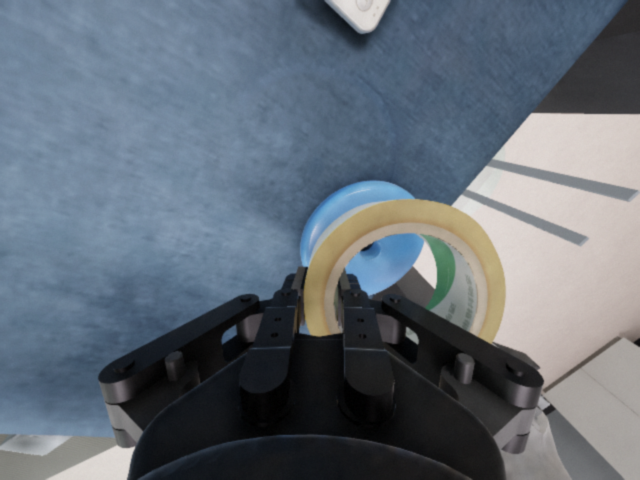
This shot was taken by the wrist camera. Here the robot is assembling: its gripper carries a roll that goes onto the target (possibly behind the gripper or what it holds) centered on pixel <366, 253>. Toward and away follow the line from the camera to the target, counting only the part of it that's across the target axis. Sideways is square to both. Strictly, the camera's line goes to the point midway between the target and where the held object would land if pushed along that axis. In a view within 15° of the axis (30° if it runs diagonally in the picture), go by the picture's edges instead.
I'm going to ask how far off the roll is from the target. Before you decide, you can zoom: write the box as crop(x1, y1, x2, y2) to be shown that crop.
crop(240, 130, 460, 350)
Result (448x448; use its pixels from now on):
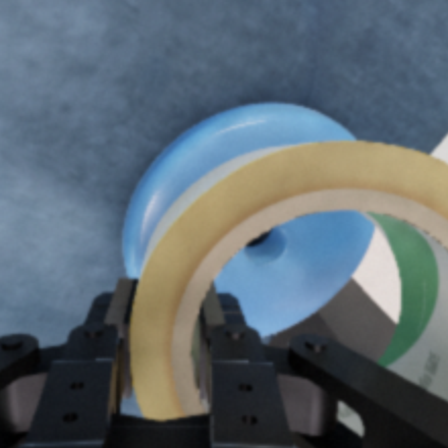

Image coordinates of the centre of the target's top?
(256, 251)

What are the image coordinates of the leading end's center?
(290, 296)

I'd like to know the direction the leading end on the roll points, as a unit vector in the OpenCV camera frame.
[0.02, -0.15, 0.99]

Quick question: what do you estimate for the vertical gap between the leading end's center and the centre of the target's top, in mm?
25.4

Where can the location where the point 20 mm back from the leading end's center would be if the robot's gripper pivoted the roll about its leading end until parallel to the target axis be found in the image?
(317, 334)

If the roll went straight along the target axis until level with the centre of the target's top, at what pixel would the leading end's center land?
(263, 259)

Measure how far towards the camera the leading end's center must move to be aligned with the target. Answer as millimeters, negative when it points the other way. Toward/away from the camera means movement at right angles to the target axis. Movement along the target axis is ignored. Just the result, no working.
5.2

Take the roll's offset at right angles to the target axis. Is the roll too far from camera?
Yes

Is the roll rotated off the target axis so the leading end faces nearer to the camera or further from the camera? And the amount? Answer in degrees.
23.7 deg further

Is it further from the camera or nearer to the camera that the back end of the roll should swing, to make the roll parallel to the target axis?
Further

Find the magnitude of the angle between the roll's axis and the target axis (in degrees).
23.7
